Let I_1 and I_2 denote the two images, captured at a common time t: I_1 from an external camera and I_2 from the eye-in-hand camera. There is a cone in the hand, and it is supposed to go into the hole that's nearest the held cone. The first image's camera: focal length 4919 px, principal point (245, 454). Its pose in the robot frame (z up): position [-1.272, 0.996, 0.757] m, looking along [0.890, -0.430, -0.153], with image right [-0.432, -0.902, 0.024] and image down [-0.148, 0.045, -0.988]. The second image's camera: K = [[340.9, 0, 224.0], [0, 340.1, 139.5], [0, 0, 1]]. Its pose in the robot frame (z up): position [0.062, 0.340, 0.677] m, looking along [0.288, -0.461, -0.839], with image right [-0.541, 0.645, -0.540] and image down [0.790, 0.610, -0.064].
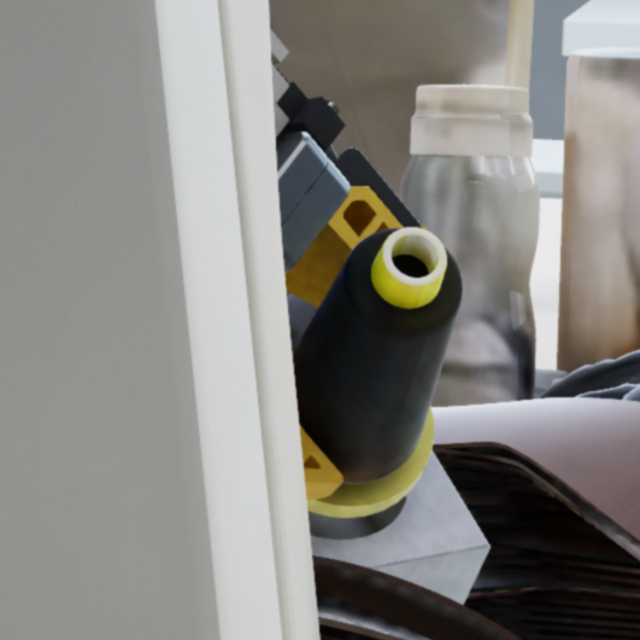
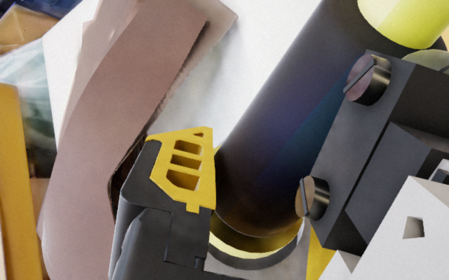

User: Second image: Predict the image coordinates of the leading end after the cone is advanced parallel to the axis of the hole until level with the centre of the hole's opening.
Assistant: (244, 210)
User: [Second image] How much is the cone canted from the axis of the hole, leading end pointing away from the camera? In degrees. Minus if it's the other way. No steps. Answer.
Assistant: -2
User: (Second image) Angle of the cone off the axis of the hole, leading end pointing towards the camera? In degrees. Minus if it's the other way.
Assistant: 2
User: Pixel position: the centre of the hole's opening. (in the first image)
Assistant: (318, 468)
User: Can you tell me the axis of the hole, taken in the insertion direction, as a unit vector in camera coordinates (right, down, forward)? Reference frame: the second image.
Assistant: [0.05, 0.54, 0.84]
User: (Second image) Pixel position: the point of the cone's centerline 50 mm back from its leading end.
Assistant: (285, 150)
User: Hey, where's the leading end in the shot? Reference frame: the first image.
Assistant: (338, 432)
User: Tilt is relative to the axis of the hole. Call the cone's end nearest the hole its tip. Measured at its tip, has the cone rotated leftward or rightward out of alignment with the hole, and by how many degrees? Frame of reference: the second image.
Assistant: Leftward, 20°
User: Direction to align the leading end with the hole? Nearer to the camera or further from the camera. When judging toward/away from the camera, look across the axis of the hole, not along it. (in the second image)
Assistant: nearer
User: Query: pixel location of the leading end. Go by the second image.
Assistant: (244, 199)
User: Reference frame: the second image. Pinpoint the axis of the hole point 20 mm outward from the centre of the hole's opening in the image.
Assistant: (249, 199)
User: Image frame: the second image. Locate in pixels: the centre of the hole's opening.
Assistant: (248, 213)
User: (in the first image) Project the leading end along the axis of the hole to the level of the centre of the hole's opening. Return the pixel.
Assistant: (324, 466)
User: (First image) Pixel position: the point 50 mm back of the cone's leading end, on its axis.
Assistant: (367, 367)
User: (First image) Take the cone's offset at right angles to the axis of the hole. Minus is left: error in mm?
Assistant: 1.6 mm
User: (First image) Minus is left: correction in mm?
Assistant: -1.6 mm
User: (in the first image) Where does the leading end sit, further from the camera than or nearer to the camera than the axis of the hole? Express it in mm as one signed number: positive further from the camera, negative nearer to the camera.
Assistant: 2.2
